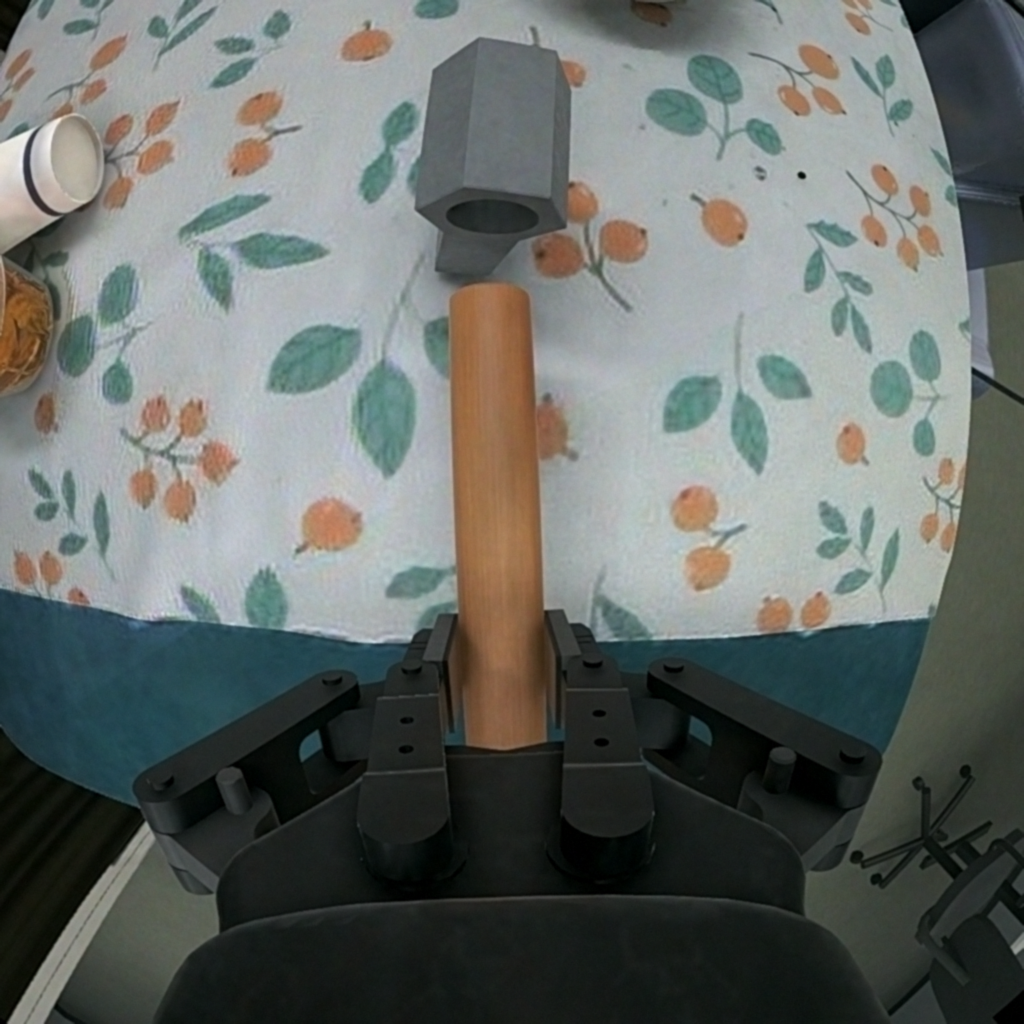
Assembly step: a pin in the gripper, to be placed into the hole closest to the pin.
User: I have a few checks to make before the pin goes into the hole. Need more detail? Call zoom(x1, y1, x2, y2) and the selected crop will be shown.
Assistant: zoom(200, 130, 660, 590)
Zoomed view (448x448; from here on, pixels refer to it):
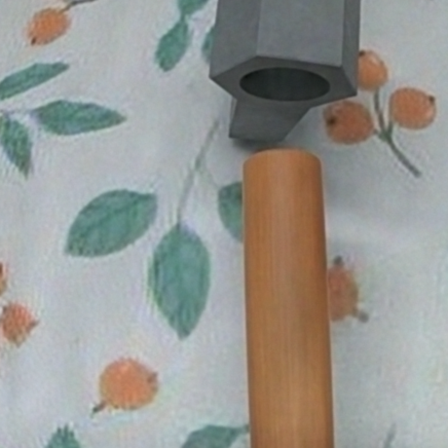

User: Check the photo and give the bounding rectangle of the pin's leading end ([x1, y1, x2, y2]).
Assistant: [242, 147, 321, 176]

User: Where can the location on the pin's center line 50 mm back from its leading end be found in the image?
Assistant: (287, 318)

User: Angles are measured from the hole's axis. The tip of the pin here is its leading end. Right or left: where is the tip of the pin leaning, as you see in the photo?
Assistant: left

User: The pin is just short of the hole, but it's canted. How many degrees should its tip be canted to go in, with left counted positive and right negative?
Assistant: -4.7°

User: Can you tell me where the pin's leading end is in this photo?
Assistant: (282, 162)

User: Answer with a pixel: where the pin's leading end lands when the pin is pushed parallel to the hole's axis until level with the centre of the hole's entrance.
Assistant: (286, 98)

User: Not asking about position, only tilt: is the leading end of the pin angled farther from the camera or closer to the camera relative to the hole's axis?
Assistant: farther

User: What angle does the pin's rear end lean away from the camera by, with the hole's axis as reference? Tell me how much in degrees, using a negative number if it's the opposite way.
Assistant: -8.2

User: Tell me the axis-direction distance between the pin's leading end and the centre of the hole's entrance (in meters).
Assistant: 0.022 m

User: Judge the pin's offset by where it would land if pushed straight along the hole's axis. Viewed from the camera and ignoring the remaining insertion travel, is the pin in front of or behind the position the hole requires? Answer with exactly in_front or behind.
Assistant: behind

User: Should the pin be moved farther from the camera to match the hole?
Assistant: No

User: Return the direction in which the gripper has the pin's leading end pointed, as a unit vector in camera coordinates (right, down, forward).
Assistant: [-0.04, -1.00, -0.05]

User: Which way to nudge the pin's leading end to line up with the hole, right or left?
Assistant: left

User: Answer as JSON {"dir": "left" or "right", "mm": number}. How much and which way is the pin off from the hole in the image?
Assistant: {"dir": "right", "mm": 1}

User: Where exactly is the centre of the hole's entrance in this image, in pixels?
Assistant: (284, 85)
